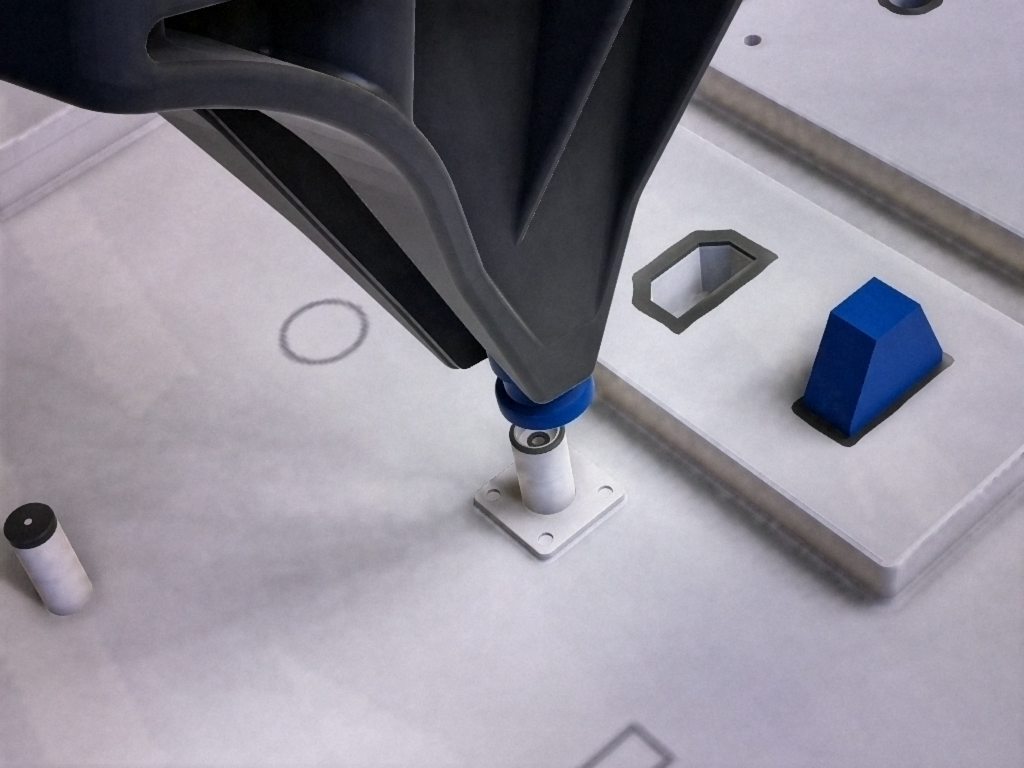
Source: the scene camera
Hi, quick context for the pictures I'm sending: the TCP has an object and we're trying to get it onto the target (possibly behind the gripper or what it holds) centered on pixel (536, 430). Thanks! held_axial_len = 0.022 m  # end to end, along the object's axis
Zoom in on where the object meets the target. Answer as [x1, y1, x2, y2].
[460, 330, 650, 520]
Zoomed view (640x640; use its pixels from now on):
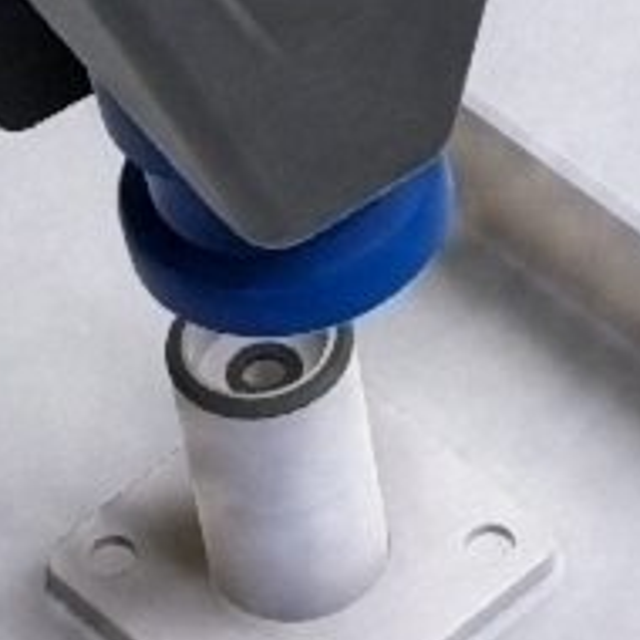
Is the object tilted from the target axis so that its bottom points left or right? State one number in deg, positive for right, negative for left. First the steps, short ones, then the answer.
Bottom at [291, 220]
10 mm back along its center line: [247, 57]
If it were straight, that would be at [262, 58]
The difference has a component of 14.8 px left
At about 24.46 px/mm, that's 14.8 / 24.46 = 0.6 mm
Its top leans asin(0.6 / 10) = 3° that way, so its bottom points right
Final answer: 3
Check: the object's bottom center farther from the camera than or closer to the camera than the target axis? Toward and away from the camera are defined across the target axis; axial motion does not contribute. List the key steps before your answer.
Bottom at [291, 220], target at [258, 338]
Gap along the axis ≈ 11.8 mm
Pushed straight on, it lands at [323, 399]
Its miss has a component of 72.0 px closer to the camera
Scale that way ≈ 17.25 px/mm
Offset = 72.0 / 17.25 = 4.2 mm
Final answer: closer
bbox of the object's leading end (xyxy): [130, 99, 455, 345]
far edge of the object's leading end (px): [270, 104]
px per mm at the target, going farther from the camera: 17.1
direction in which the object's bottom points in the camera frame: [0.19, 0.67, 0.72]
